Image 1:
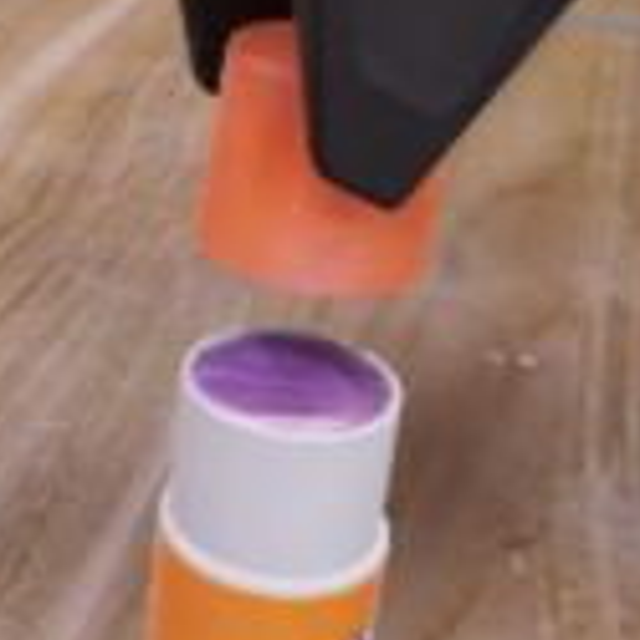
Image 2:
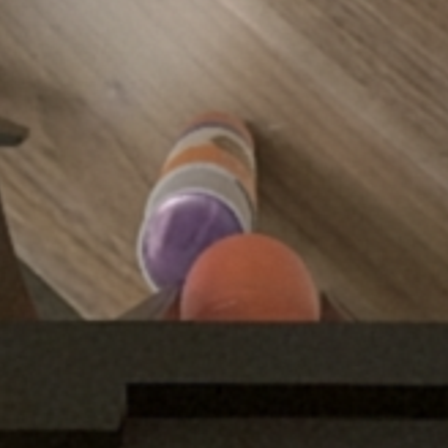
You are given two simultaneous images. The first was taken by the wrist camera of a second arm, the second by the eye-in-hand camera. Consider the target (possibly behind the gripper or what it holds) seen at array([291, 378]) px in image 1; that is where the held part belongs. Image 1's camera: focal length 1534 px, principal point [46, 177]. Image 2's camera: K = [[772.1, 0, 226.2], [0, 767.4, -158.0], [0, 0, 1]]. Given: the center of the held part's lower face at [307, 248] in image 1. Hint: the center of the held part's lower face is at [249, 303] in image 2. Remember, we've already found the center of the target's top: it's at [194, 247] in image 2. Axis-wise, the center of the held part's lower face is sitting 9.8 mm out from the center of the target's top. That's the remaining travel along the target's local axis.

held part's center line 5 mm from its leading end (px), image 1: [314, 210]
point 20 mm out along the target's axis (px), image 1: [312, 218]
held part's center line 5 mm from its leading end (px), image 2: [249, 315]
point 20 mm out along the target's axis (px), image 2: [186, 283]
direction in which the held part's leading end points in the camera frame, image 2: [0.02, 0.10, 0.99]
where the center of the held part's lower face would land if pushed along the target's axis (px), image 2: [249, 284]
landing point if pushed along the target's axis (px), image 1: [297, 321]
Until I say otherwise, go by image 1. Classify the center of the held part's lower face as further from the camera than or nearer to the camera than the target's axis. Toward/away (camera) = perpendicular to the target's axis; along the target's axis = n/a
further
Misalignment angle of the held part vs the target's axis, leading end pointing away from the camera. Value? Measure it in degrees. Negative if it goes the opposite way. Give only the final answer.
-3
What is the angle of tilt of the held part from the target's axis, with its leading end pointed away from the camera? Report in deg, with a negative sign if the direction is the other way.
-3
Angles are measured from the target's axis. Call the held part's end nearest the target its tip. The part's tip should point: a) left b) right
b
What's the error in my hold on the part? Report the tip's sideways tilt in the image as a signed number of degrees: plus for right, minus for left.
-3°
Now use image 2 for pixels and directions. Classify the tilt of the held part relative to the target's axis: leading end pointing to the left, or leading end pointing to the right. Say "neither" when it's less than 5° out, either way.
neither
